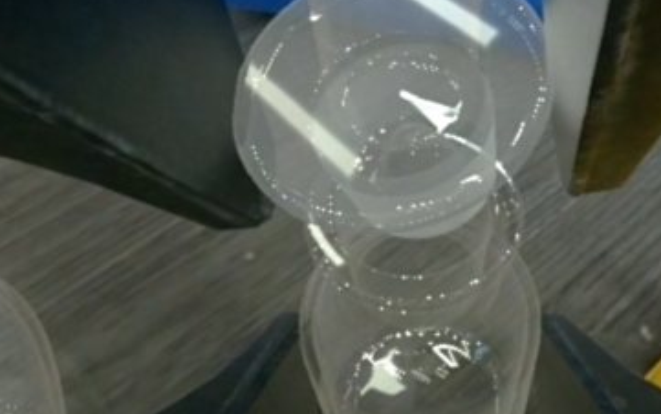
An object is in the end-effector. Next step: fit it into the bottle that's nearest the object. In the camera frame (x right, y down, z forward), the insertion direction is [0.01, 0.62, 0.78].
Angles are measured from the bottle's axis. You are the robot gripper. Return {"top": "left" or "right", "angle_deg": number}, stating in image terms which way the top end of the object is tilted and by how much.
{"top": "left", "angle_deg": 10}

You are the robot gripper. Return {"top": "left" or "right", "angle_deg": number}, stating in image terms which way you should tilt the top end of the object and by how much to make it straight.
{"top": "right", "angle_deg": 10}

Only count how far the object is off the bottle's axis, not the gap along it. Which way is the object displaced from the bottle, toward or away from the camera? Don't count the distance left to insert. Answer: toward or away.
away

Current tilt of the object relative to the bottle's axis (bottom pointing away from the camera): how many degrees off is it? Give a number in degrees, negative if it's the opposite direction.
9

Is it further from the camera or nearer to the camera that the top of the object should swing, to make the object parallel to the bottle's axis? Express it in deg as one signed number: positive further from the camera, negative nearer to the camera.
9
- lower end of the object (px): (422, 171)
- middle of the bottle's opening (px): (413, 206)
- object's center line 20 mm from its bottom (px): (390, 86)
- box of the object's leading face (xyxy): [350, 110, 497, 238]
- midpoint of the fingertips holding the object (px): (404, 106)
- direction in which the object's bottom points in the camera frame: [0.17, 0.48, 0.86]
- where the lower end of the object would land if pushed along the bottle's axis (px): (423, 198)
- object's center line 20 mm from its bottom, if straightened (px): (418, 64)
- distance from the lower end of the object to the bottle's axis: 2 mm
